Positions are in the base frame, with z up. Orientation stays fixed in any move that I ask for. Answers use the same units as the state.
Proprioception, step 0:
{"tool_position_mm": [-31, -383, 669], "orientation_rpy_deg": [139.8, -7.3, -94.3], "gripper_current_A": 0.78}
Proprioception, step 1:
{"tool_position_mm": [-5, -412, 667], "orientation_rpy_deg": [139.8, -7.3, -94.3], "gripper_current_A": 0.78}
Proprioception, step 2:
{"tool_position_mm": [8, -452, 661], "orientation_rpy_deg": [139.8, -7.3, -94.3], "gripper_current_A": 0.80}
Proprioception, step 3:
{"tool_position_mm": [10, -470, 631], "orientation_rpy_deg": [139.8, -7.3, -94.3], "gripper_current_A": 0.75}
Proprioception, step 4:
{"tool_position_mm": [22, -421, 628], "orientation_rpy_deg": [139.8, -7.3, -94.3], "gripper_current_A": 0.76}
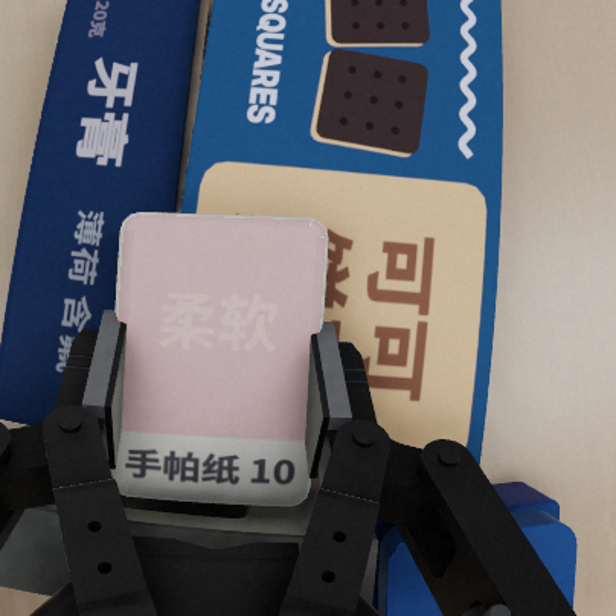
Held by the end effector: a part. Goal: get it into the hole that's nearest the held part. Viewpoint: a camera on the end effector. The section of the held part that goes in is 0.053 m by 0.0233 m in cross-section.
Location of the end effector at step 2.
[8, -452, 661]

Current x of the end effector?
22 mm
